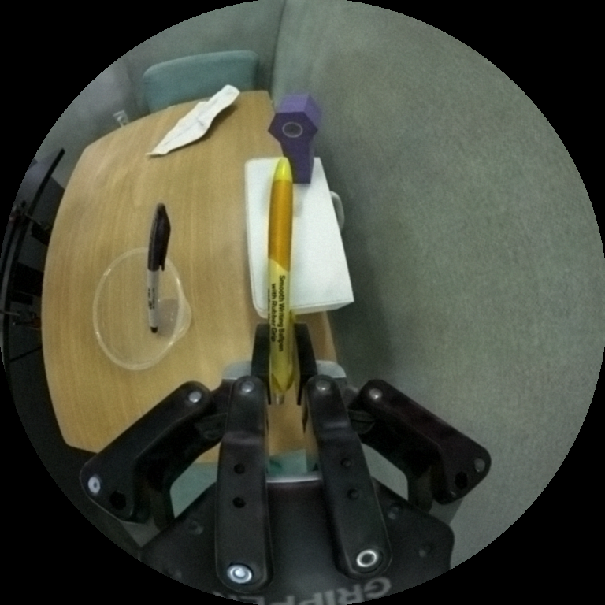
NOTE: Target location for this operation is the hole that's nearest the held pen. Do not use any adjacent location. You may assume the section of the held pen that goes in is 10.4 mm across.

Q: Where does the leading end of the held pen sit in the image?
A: [283, 158]

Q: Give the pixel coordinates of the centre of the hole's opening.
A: [292, 129]

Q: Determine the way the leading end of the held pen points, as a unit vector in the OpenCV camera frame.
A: [0.02, -0.99, -0.14]

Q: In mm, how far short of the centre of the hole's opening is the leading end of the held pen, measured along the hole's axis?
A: 31.6 mm

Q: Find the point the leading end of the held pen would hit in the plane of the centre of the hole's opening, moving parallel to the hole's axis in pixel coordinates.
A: [292, 129]

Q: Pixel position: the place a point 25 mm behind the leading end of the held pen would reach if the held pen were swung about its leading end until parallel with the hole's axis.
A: [274, 191]

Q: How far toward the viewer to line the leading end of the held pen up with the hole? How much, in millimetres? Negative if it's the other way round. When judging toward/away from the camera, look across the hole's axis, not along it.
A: -0.4

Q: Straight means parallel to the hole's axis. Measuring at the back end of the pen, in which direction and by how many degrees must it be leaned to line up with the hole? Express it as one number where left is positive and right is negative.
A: +10°

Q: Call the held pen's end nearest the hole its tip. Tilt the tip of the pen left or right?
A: Right

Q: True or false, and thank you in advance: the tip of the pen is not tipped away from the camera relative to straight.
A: True

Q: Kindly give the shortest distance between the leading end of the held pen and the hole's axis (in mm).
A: 0.4
